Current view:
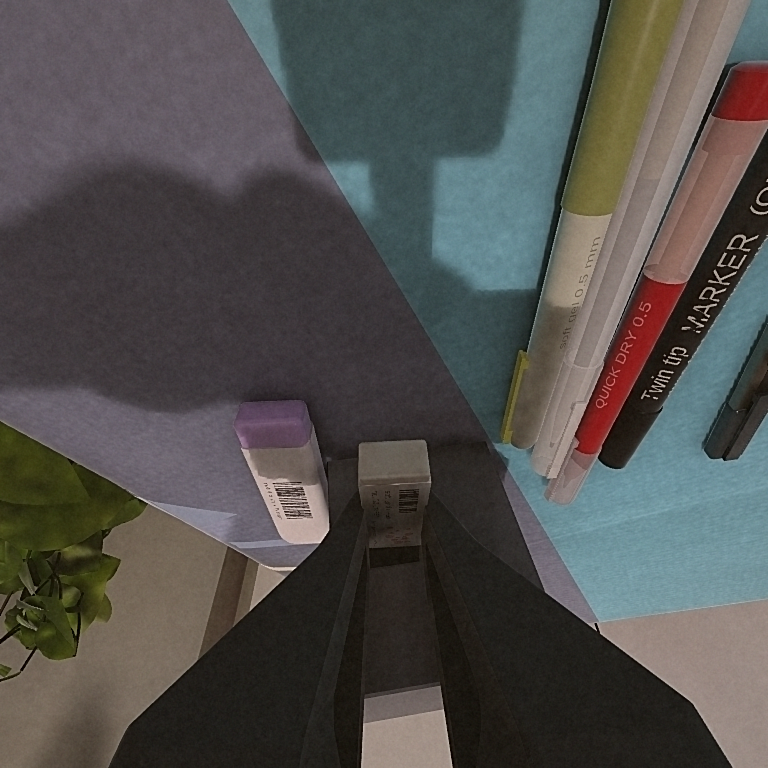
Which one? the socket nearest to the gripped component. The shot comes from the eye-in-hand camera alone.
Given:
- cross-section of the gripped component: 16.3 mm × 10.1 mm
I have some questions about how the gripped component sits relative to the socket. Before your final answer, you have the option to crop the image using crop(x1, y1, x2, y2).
crop(260, 330, 500, 570)
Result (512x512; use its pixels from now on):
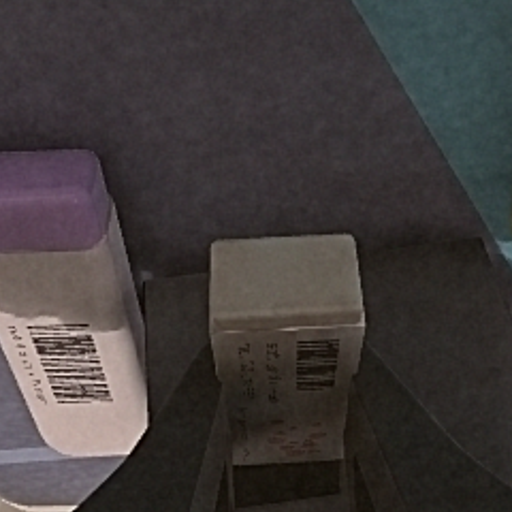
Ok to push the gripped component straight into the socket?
Not yet. Swing the gripped component's tail end 8 deg further from the camera, pivoting on its leading end. Twist it 5 deg anticlockwise, as seen from its tail end. Shift the gripped component 2 mm nearer to the camera. Then slide it straight in.
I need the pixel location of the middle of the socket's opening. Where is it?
x=289, y=455
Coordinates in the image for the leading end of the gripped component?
x=285, y=432
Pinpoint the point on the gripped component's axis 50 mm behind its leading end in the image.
x=284, y=277
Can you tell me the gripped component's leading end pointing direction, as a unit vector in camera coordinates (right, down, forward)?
[0.02, 0.62, 0.79]
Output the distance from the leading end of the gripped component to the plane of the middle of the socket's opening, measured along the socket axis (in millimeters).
3 mm
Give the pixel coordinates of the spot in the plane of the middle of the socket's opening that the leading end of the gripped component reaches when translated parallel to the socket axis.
x=285, y=442
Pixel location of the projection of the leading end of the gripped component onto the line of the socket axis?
x=289, y=445
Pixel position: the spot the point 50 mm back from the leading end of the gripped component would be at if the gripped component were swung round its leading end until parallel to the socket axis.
x=277, y=225
